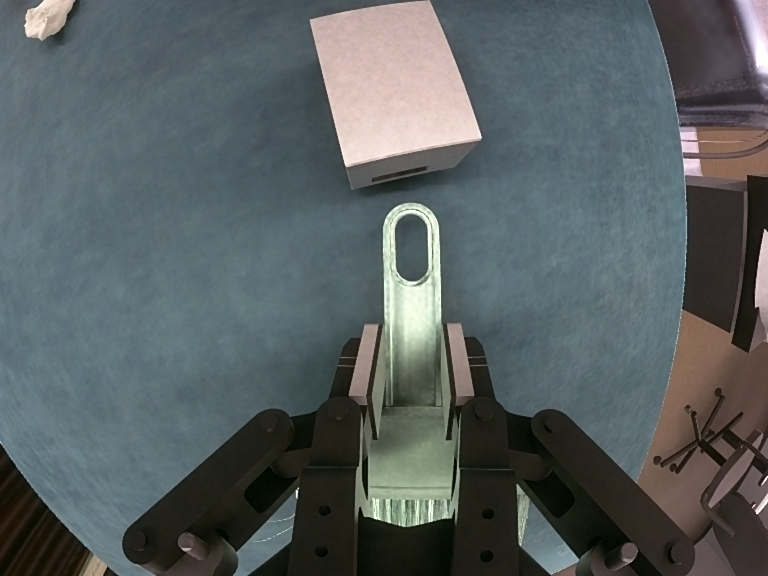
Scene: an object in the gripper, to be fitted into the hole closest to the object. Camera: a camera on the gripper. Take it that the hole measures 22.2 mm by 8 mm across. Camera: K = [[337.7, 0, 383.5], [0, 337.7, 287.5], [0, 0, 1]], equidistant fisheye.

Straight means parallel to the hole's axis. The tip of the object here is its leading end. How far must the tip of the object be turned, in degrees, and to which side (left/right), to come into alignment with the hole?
13 degrees, left

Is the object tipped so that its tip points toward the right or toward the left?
Its tip points toward the right.

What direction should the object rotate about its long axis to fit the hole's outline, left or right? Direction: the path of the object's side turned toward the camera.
right

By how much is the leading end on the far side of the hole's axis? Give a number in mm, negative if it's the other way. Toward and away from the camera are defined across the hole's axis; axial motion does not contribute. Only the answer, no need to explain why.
-3.4
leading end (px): (410, 203)
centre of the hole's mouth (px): (400, 173)
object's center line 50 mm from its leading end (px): (413, 336)
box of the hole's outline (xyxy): [371, 165, 429, 182]
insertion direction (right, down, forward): [-0.24, -0.96, -0.10]
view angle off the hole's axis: 78 deg
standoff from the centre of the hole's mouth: 12.6 mm
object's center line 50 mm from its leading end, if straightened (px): (441, 332)
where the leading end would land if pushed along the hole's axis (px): (401, 171)
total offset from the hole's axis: 3.5 mm
